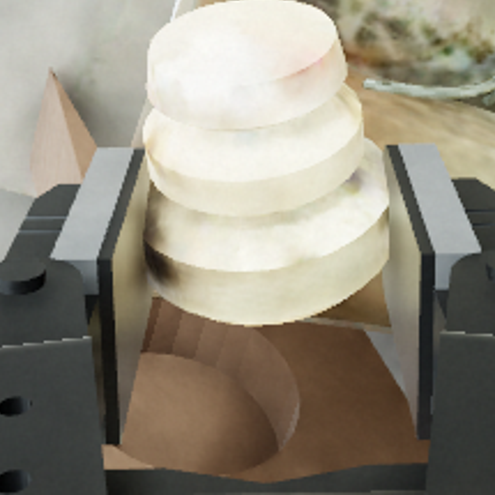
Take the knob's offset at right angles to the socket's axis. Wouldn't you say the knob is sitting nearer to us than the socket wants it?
Yes
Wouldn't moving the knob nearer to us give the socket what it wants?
No
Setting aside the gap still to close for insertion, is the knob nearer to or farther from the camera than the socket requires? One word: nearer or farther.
nearer
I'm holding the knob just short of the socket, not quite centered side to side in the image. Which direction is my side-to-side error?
Rightward.
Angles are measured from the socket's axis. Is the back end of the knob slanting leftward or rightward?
It slants leftward.
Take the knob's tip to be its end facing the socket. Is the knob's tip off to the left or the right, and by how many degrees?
The right, 20.5°
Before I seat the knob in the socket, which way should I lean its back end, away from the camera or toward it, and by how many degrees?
Away from the camera, by 3.8 degrees.
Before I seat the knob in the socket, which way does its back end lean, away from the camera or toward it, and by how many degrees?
Toward the camera, by 3.8 degrees.
